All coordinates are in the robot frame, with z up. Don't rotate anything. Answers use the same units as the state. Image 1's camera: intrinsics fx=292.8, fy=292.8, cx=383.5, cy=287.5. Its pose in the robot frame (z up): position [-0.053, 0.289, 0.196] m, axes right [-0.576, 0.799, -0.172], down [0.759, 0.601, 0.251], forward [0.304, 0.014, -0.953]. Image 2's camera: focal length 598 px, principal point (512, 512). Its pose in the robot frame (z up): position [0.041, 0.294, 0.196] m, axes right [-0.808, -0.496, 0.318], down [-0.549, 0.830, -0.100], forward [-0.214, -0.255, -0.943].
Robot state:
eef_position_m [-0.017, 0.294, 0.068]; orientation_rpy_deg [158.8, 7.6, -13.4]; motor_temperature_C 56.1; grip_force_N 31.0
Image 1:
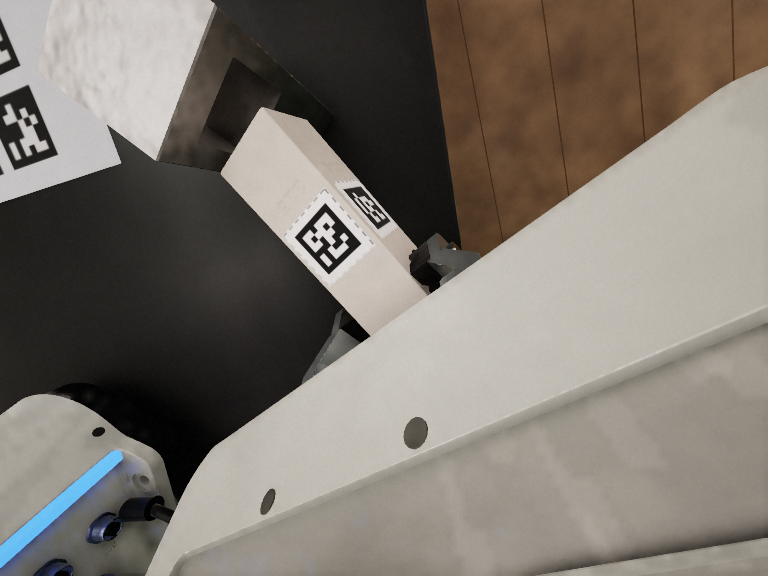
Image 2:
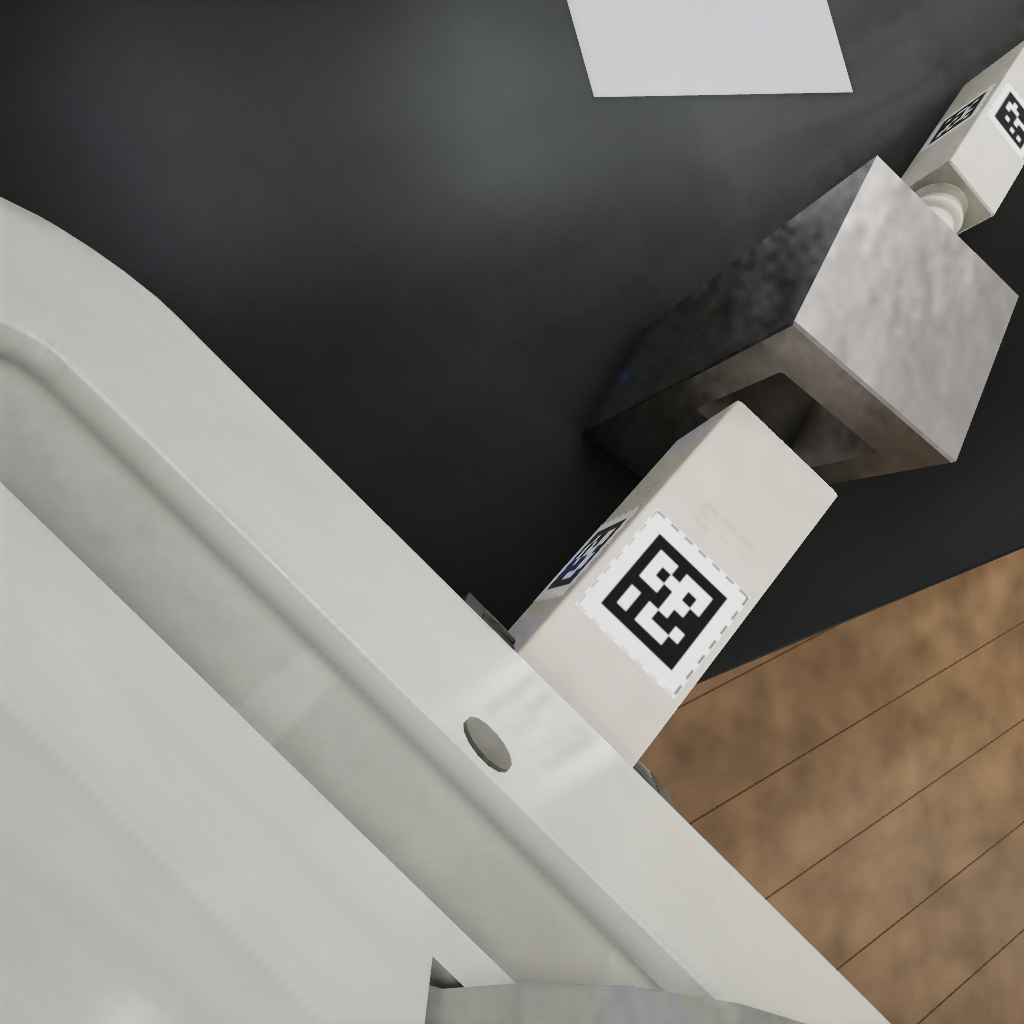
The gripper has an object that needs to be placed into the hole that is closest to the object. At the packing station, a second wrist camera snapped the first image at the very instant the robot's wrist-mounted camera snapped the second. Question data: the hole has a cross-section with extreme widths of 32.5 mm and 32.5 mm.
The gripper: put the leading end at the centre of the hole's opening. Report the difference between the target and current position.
[-0.004, -0.014, -0.001]
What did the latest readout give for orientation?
[158.8, 7.6, -13.4]
